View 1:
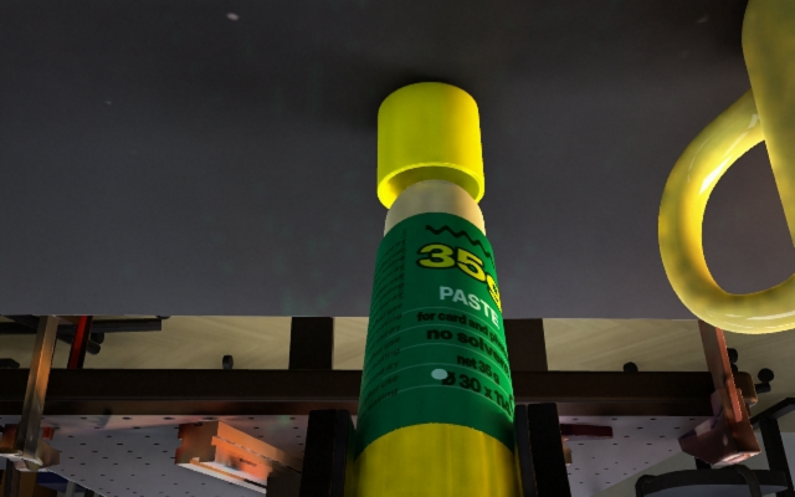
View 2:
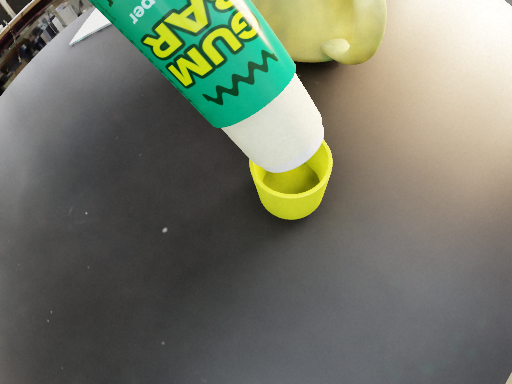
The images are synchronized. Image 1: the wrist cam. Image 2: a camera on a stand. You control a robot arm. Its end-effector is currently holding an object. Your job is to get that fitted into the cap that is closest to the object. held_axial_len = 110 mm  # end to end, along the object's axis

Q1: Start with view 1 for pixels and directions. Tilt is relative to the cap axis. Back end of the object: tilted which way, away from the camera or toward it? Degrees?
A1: Toward the camera, 32°

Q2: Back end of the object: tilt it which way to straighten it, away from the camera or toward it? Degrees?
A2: Away from the camera, 32°

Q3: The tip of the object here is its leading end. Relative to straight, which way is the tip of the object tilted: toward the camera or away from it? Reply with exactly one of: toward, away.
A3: away

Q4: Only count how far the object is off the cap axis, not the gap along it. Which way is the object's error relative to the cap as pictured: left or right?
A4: Right

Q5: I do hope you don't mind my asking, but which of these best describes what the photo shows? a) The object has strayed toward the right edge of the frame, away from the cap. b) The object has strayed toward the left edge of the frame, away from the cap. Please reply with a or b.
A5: a

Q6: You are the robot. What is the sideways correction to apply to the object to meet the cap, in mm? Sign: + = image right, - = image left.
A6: -1 mm
